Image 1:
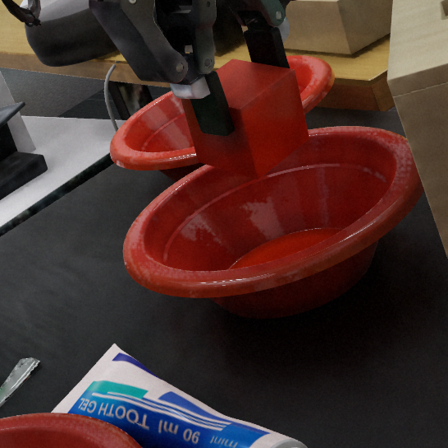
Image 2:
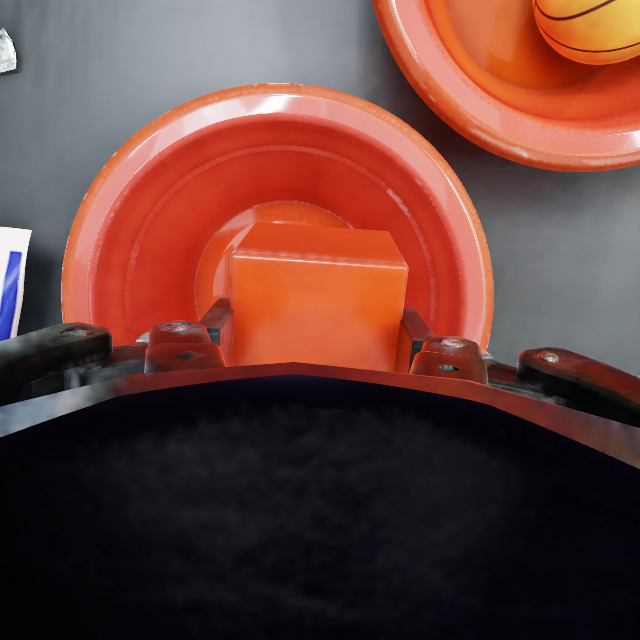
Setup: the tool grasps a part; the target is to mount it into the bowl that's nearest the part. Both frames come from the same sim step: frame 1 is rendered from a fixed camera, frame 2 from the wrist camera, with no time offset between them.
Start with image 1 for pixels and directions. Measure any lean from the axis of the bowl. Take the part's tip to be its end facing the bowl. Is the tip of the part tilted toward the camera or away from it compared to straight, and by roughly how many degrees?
Away from the camera, 9°
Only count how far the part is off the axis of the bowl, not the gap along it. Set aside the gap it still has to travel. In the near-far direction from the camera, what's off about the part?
It's too far from the camera.
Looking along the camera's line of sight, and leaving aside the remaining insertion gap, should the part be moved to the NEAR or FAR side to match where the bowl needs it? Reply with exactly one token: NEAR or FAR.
NEAR
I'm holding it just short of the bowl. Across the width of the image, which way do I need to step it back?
To the left.
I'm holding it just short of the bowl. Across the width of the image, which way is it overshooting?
To the right.
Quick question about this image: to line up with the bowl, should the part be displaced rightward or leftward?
It should be displaced leftward.
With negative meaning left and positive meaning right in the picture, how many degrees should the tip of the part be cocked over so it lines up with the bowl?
6°
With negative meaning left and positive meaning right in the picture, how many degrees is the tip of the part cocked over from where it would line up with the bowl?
-6°
